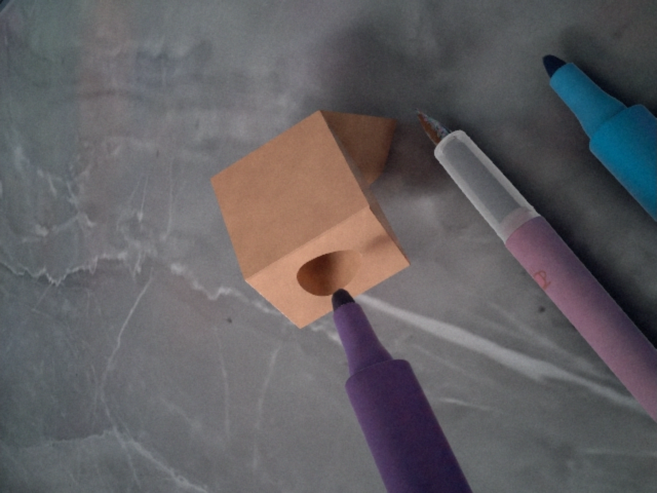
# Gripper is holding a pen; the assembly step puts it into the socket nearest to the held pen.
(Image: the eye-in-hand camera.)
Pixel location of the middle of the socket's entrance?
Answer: (330, 273)
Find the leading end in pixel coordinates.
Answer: (337, 289)
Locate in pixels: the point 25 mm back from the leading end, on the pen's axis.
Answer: (375, 373)
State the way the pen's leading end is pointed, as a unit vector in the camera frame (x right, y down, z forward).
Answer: [-0.33, -0.72, 0.62]
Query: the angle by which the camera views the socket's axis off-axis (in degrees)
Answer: 54
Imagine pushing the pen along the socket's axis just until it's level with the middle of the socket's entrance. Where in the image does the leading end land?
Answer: (325, 261)
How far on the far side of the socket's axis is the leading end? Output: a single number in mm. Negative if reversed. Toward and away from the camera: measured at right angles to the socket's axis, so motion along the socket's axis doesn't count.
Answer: -5.3
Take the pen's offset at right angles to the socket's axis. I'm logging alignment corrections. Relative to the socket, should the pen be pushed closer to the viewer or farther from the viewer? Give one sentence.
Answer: It should be pushed farther from the viewer.
